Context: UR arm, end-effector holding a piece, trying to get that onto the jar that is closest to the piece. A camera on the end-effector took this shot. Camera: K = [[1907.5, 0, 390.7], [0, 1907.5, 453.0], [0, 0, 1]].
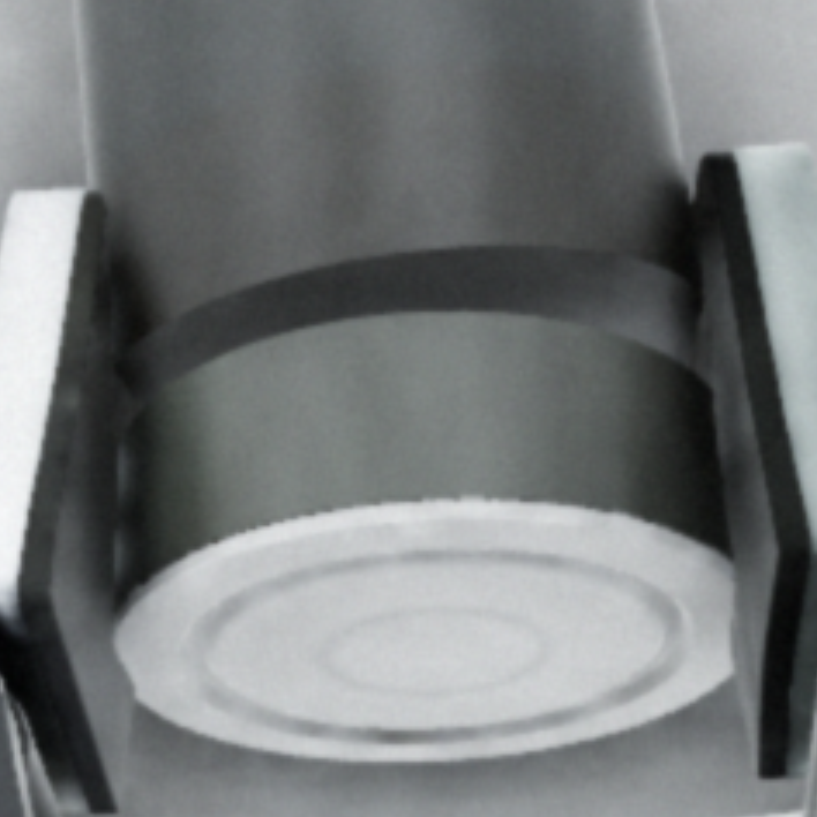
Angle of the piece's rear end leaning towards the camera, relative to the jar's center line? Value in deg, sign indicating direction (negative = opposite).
11.1
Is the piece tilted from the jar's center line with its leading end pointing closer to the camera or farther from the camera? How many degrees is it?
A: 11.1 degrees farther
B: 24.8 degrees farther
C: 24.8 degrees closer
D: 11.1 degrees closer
A
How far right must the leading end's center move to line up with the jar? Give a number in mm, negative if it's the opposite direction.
-0.1
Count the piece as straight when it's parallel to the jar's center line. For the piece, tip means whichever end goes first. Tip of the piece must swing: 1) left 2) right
1
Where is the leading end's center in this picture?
[425, 474]
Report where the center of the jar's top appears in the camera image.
[410, 370]
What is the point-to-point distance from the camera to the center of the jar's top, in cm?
12.8 cm
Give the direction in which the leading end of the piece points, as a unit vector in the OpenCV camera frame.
[-0.04, -0.88, 0.46]
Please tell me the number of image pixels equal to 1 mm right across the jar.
15.0
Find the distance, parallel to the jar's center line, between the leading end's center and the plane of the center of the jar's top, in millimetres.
7.2 mm
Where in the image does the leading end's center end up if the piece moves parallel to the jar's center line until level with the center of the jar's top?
[411, 373]
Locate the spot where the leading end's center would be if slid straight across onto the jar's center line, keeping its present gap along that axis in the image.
[424, 472]
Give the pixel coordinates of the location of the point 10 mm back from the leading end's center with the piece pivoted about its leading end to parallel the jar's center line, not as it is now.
[446, 622]
